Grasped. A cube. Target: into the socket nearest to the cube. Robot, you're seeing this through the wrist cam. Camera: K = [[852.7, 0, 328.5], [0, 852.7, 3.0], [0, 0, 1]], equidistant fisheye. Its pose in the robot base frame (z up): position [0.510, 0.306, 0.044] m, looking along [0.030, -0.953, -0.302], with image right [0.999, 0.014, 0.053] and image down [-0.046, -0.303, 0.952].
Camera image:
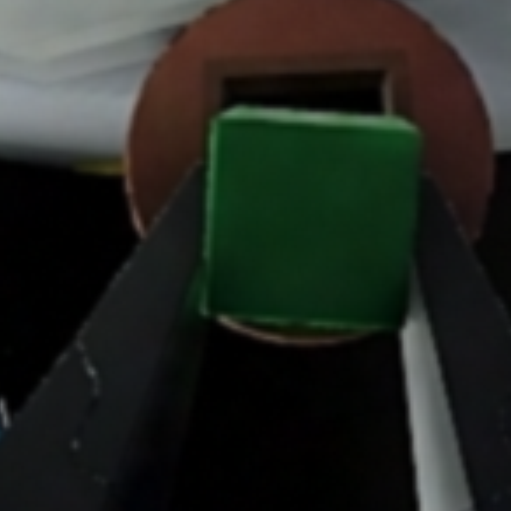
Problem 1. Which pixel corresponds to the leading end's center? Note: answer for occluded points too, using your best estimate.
(313, 195)
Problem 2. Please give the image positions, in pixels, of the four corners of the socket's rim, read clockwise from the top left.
(220, 76), (389, 68), (401, 236), (226, 245)
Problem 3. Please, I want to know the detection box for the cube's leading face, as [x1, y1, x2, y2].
[224, 105, 404, 281]
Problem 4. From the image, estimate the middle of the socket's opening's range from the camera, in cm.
14.4 cm
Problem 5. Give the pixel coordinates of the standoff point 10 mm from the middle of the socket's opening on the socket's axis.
(308, 148)
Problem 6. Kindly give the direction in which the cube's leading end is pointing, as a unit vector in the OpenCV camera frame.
[0.00, 0.07, 1.00]
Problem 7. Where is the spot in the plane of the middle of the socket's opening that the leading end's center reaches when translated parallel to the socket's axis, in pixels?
(313, 199)
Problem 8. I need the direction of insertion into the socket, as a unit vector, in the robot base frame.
[0.00, -1.00, 0.00]
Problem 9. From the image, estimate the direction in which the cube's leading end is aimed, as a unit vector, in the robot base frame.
[0.02, -0.97, -0.23]
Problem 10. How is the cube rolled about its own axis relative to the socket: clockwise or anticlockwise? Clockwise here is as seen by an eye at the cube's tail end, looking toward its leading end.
Clockwise
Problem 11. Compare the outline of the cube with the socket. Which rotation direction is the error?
Clockwise
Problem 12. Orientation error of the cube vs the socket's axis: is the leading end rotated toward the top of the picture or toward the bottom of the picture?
Up
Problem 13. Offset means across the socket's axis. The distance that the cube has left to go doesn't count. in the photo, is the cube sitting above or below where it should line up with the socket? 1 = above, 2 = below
2
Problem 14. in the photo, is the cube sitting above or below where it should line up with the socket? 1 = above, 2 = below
2
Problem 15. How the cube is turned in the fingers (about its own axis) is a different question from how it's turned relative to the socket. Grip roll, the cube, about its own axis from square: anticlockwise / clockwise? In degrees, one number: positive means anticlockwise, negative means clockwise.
-1
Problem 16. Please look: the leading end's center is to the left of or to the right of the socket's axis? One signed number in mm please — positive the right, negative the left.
0.8
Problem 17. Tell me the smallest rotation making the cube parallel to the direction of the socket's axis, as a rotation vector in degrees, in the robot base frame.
[-13, 0, -1]
